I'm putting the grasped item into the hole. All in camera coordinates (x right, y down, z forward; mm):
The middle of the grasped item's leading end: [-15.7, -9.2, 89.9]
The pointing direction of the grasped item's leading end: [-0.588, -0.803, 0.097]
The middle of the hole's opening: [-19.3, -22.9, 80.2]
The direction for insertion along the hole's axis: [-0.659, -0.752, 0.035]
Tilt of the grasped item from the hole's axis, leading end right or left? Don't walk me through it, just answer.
right
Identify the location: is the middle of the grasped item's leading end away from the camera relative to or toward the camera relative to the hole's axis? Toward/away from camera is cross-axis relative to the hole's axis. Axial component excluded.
away
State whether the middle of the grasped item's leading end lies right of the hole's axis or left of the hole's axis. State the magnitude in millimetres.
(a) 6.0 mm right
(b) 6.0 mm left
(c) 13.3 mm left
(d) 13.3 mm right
b
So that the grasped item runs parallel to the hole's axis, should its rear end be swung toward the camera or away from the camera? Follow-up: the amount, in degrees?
away, 3.4 deg
